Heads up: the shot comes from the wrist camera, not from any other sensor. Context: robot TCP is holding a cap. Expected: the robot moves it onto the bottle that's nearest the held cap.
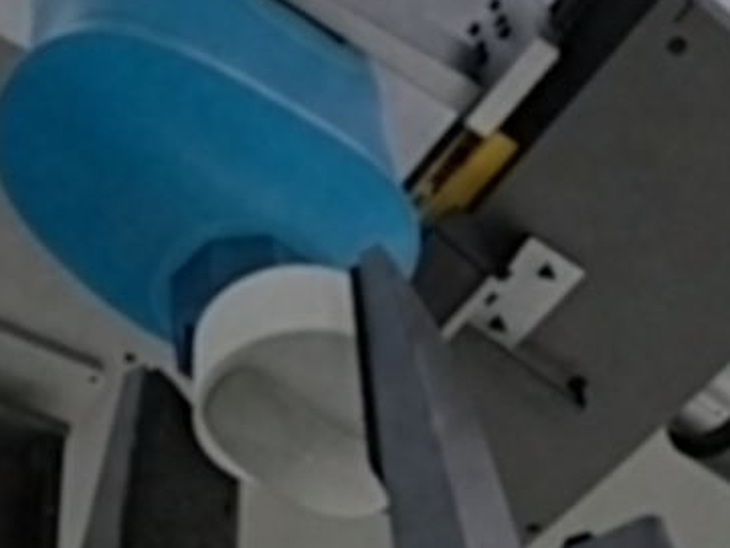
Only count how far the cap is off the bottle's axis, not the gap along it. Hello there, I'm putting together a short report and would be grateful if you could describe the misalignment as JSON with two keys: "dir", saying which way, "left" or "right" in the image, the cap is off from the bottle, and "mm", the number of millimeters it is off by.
{"dir": "right", "mm": 7.2}

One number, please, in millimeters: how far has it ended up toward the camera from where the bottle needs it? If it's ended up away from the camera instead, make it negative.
+2.2 mm
